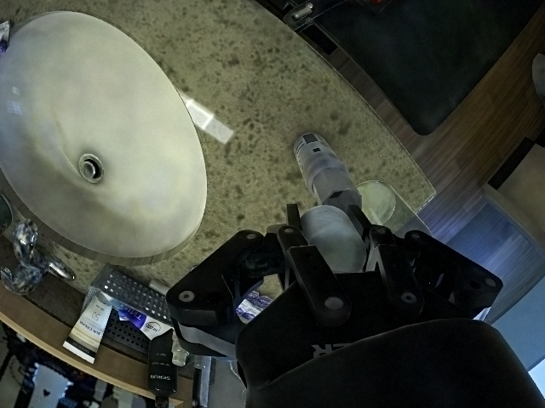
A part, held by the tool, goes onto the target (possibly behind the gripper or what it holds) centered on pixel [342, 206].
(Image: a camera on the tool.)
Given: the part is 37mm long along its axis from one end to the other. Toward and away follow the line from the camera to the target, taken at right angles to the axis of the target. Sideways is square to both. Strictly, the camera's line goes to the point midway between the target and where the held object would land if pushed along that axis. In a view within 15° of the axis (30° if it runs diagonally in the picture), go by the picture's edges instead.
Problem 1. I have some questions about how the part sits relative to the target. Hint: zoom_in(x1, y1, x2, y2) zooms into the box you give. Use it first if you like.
zoom_in(250, 140, 410, 300)
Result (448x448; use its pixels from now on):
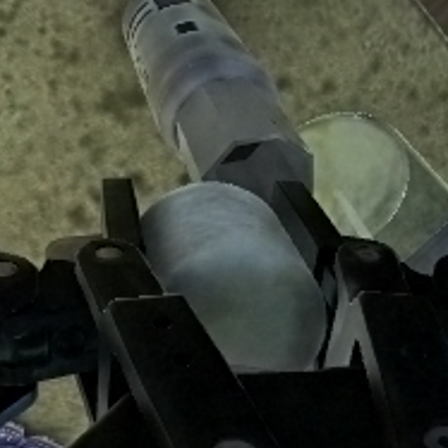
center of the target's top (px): [259, 186]
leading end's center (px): [206, 250]
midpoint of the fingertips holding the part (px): [198, 217]
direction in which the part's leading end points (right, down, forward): [0.03, -0.33, 0.94]
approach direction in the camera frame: [-0.06, -0.53, 0.85]
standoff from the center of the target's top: 15.7 mm
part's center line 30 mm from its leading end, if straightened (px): [238, 343]
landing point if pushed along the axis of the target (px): [192, 211]
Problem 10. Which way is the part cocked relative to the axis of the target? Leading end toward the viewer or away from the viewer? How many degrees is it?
away, 13.1 degrees
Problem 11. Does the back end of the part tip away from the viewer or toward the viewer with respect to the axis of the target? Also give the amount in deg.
toward, 13.1 degrees
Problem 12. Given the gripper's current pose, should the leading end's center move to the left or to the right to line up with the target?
right
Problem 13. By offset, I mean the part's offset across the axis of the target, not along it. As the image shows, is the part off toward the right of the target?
No
